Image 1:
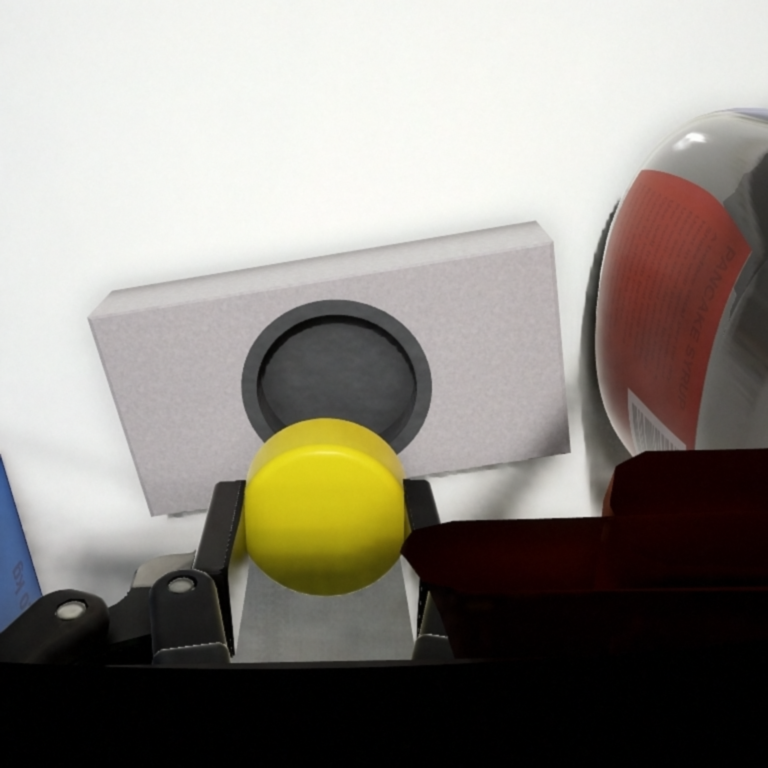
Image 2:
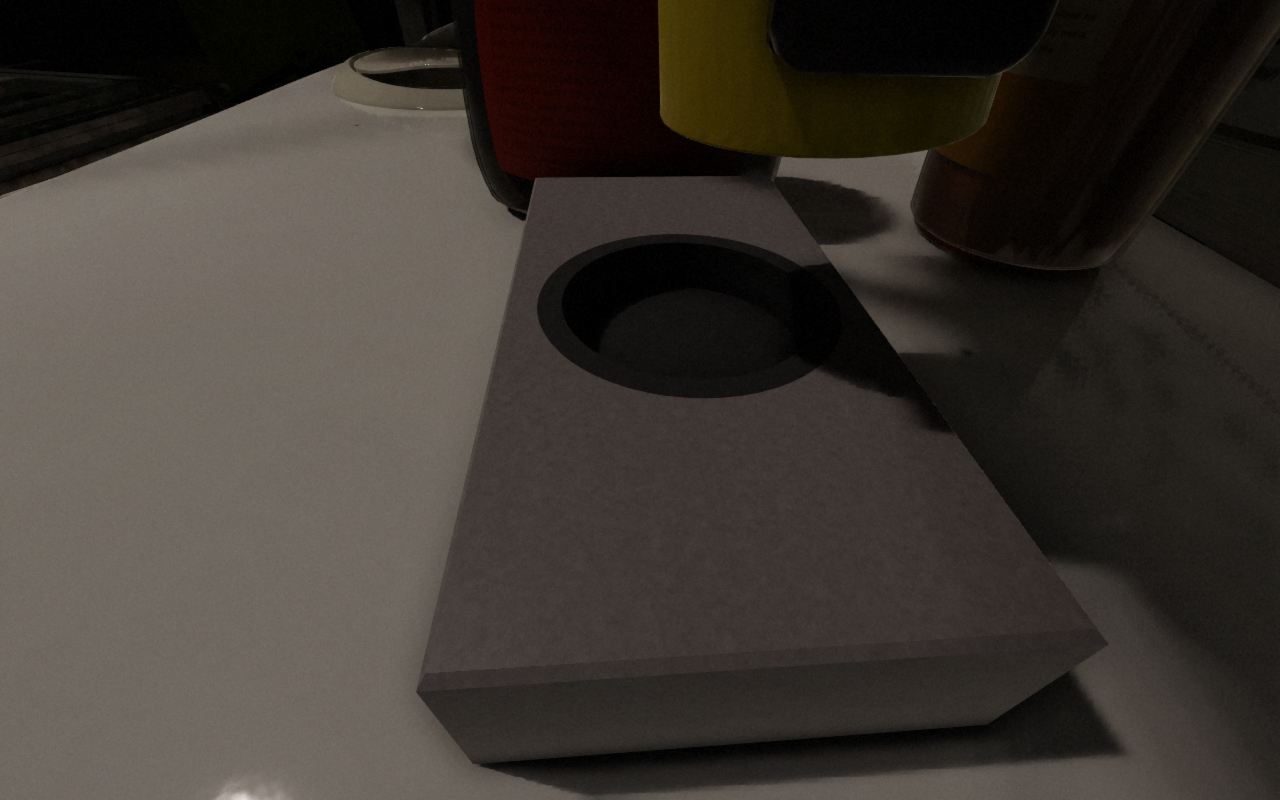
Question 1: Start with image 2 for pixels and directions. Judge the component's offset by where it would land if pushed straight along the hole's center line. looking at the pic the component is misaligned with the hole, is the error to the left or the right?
to the right

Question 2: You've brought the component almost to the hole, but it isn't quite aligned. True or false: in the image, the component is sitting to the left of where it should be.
False

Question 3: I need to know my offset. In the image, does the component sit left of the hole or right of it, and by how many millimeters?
Right of it, 14.1 mm

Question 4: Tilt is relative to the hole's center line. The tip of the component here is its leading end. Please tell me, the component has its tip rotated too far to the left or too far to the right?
Too far to the right.

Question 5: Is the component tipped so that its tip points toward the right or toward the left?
Its tip points toward the right.
